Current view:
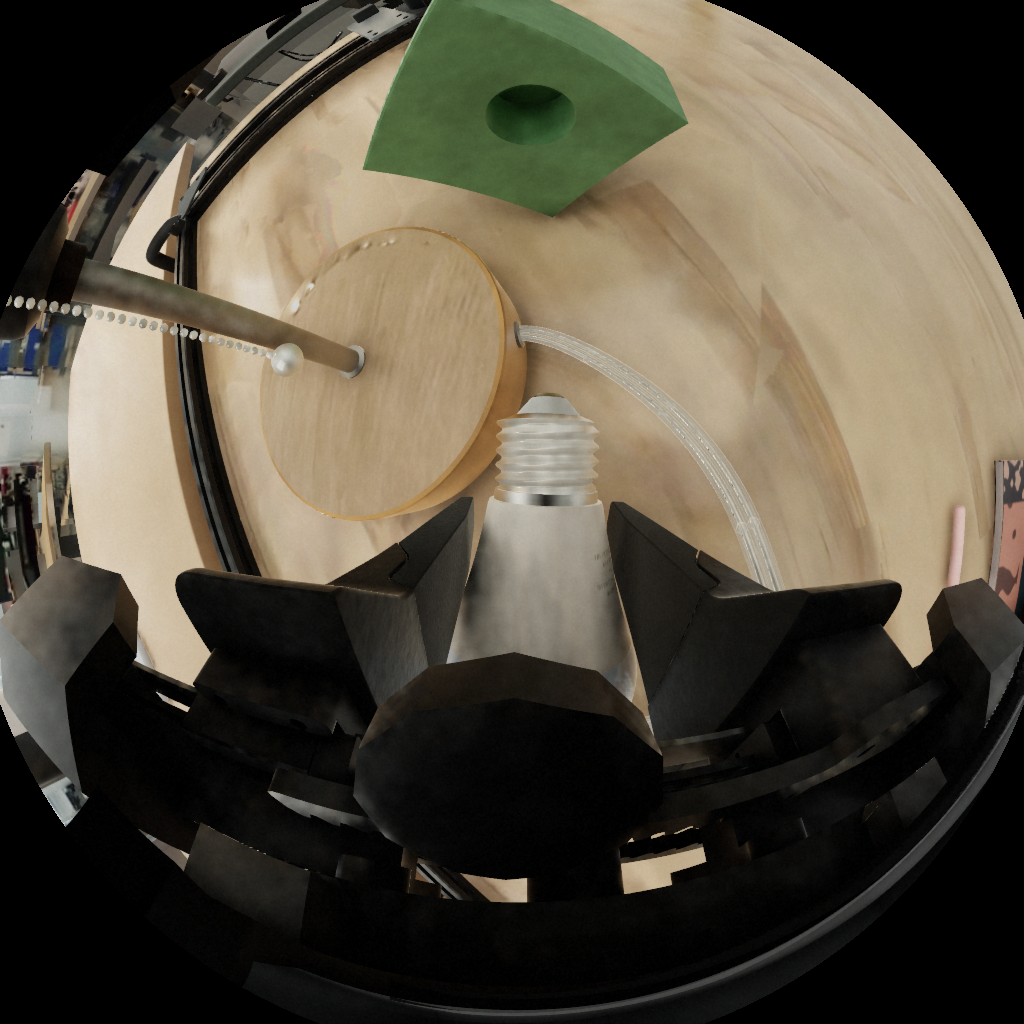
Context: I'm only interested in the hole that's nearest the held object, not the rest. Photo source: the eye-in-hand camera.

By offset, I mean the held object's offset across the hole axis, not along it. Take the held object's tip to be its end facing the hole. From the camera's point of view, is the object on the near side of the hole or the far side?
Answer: The far side.
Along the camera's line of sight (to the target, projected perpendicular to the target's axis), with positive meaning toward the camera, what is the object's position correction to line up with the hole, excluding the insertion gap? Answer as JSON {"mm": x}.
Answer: {"mm": 2.5}
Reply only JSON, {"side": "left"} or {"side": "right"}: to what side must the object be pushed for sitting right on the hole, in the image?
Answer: {"side": "left"}
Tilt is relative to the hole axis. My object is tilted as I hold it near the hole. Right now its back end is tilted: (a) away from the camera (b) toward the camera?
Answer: a
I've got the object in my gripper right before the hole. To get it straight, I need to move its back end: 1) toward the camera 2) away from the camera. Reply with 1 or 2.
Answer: 1
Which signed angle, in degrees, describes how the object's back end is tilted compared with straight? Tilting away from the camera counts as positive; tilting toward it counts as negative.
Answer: +3.0°
